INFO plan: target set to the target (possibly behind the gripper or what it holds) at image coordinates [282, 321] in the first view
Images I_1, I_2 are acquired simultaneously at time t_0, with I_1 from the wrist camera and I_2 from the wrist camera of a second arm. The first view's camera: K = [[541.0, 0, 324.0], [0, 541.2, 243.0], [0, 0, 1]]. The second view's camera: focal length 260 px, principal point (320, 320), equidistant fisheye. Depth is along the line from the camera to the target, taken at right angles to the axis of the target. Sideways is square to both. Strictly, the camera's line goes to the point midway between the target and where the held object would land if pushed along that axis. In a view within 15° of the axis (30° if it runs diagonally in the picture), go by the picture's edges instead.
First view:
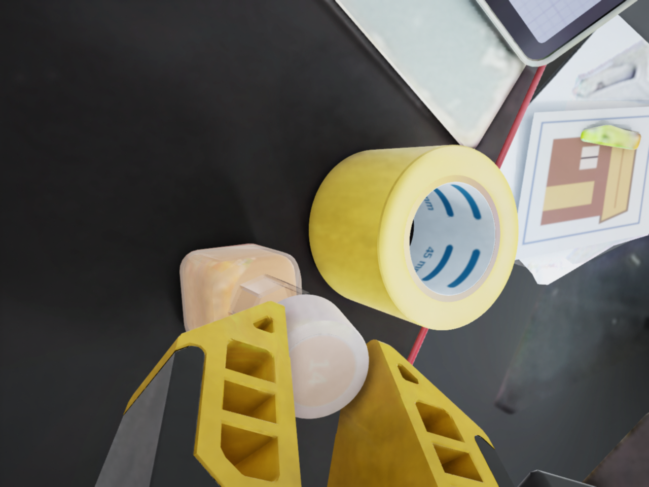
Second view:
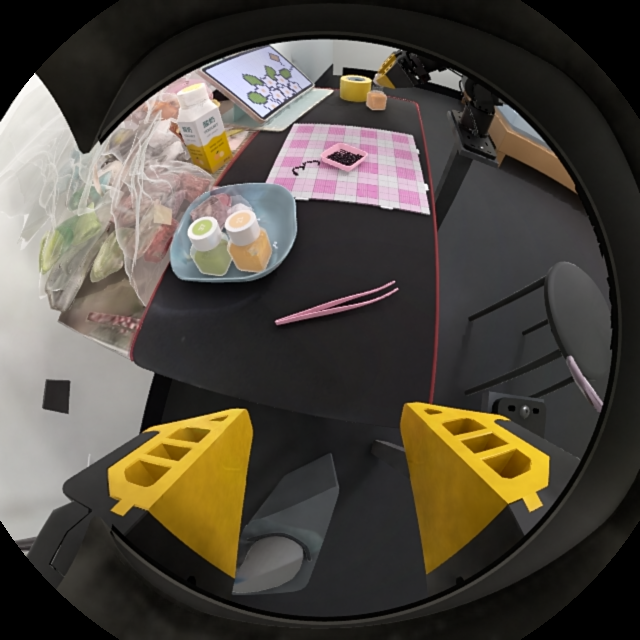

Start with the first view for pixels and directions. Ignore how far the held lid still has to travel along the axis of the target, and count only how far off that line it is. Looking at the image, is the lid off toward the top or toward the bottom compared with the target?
It's off toward the bottom of the image.
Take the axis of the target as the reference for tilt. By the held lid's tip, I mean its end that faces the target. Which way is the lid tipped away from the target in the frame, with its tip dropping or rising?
rising
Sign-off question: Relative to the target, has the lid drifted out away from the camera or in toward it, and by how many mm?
Out away from the camera, 4.5 mm
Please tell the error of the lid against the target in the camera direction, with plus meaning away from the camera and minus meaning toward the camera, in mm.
+4.5 mm
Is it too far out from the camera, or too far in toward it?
Too far out from the camera, 4.5 mm.
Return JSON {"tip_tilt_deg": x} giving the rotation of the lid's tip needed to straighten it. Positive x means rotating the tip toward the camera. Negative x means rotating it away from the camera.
{"tip_tilt_deg": 6}
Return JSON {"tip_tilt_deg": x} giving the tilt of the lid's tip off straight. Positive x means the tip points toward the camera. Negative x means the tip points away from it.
{"tip_tilt_deg": -6}
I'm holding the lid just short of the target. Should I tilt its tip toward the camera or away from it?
Toward the camera.
